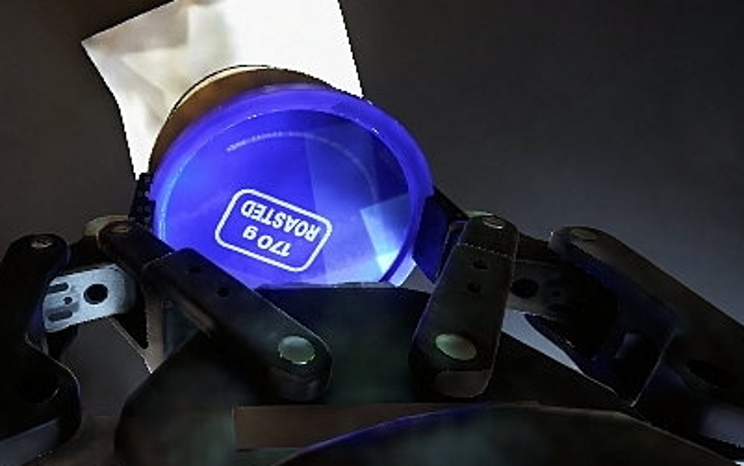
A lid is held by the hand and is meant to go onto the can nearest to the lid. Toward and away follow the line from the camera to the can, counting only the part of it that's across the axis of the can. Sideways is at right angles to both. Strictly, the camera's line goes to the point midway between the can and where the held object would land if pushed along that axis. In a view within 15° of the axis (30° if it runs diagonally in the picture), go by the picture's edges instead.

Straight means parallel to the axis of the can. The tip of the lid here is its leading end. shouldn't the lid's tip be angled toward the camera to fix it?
no

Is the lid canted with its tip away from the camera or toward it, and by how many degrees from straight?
Tip toward the camera, 11°

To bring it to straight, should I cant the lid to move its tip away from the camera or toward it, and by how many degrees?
Tip away from the camera, 11°

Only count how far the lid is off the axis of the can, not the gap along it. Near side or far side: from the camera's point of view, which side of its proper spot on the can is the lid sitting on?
Far side

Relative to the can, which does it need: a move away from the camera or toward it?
toward

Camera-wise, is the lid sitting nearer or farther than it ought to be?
farther

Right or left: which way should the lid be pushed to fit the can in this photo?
It should be pushed to the left.

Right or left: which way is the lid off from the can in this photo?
It's off to the right.

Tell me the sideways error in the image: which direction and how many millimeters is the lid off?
Right, 2.2 mm
